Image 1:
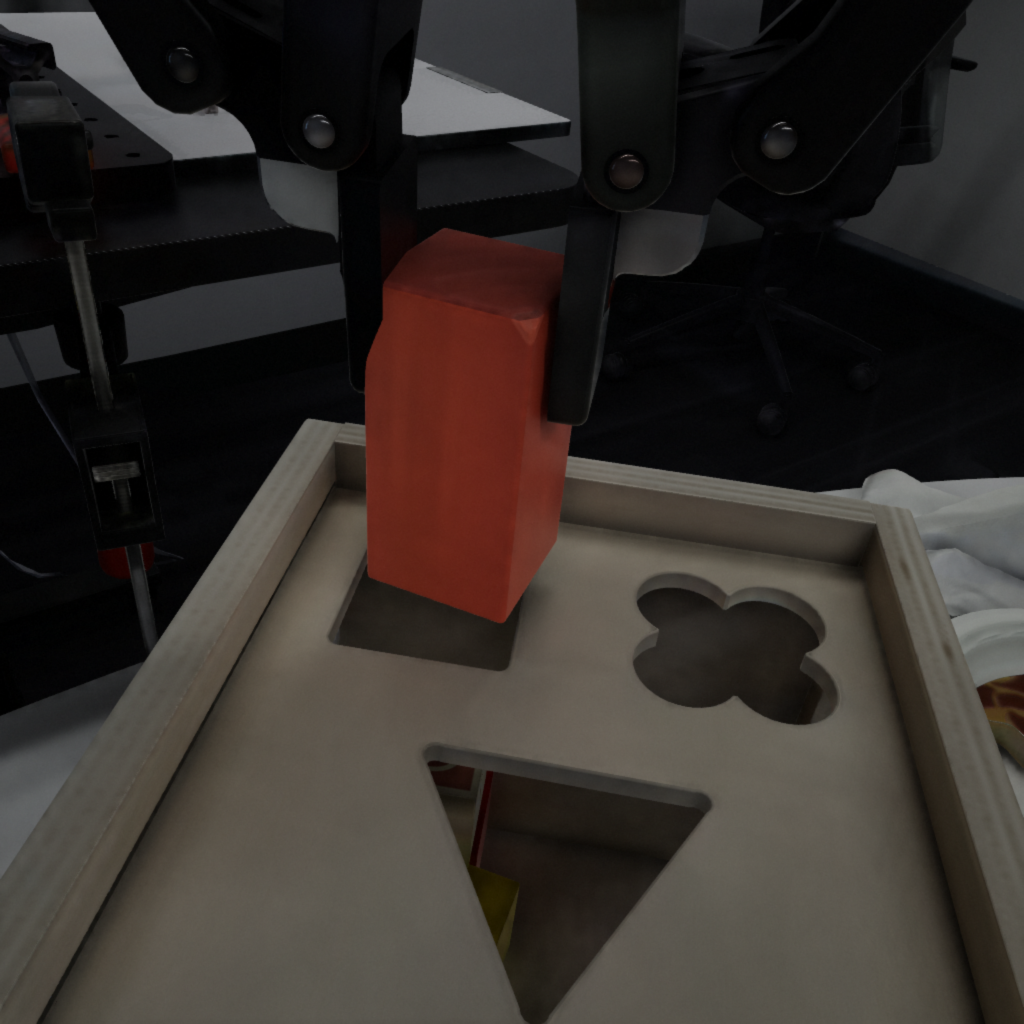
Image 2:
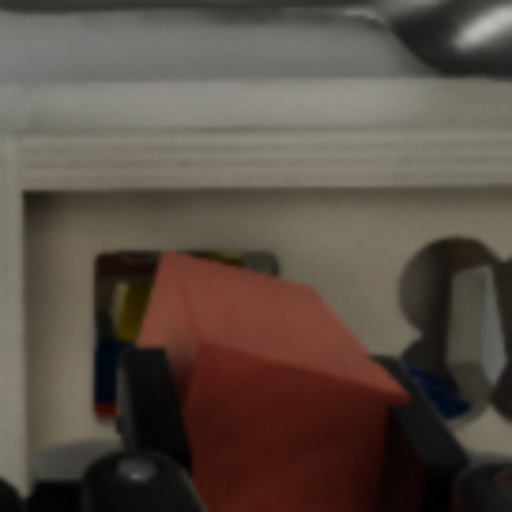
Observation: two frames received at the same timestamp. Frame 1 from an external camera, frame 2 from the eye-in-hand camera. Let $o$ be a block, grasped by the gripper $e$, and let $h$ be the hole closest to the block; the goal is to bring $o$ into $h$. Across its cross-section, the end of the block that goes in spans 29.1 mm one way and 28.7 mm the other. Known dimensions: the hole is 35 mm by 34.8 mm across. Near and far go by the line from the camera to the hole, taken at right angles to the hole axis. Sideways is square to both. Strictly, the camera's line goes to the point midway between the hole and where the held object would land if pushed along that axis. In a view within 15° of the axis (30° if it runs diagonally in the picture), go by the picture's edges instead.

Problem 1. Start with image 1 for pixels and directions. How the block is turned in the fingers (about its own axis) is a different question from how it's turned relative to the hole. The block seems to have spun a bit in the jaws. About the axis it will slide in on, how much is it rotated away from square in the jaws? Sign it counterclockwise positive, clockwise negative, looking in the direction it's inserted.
-13°
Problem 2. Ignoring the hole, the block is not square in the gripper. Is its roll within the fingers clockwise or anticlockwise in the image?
Clockwise
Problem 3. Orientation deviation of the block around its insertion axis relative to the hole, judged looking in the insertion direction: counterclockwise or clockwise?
clockwise
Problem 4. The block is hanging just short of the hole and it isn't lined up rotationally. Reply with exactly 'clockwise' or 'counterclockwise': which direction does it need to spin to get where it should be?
counterclockwise
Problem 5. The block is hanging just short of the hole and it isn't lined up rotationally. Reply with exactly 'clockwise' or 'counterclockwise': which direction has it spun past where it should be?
clockwise
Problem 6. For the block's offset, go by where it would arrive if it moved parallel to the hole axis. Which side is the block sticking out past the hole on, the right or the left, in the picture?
right
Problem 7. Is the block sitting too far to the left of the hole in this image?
No
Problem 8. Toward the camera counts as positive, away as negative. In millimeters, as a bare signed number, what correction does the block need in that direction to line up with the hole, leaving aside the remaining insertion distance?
1.7
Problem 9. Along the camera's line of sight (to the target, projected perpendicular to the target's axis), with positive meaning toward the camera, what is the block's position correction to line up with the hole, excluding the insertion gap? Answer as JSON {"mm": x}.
{"mm": 1.7}
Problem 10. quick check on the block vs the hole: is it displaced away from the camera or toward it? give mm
away from the camera, 1.7 mm
